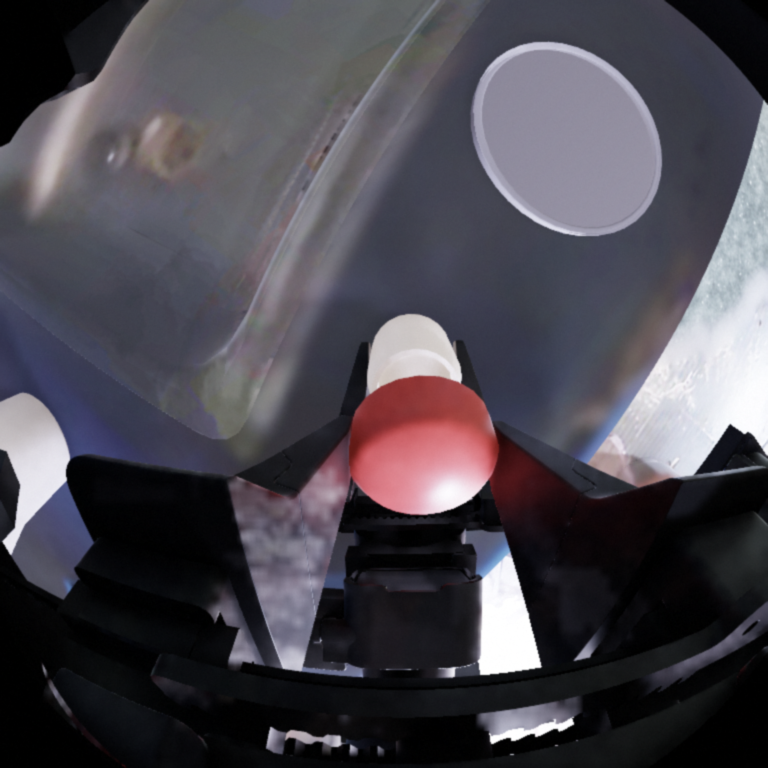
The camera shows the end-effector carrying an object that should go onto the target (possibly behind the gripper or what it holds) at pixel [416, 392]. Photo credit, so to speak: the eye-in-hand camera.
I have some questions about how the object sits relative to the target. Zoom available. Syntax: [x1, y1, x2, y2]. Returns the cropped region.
[300, 300, 550, 550]
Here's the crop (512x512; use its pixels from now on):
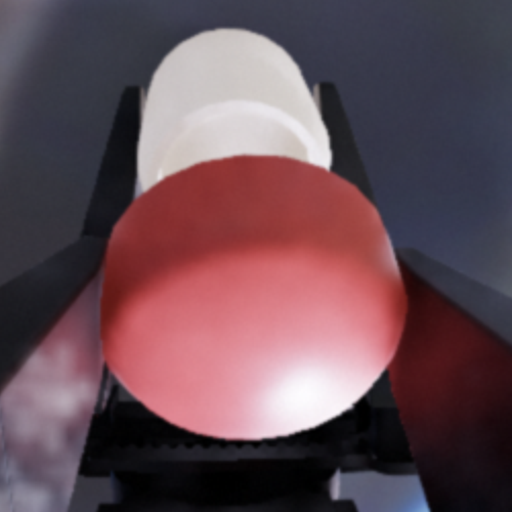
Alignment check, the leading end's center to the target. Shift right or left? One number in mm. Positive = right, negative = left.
0
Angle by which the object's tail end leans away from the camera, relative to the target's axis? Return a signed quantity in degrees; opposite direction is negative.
14
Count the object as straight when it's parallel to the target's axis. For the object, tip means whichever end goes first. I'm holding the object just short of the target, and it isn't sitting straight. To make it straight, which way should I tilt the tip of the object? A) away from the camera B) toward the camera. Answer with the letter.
A
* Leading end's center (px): x=248, y=275
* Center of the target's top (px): x=237, y=188
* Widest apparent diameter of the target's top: 182 px
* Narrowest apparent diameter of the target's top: 167 px
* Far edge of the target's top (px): x=246, y=270
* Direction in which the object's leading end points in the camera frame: [0.02, -0.56, 0.83]
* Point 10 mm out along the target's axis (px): x=239, y=209
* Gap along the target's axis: 34 mm
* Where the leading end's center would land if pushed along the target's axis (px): x=238, y=189
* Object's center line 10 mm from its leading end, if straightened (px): x=252, y=310
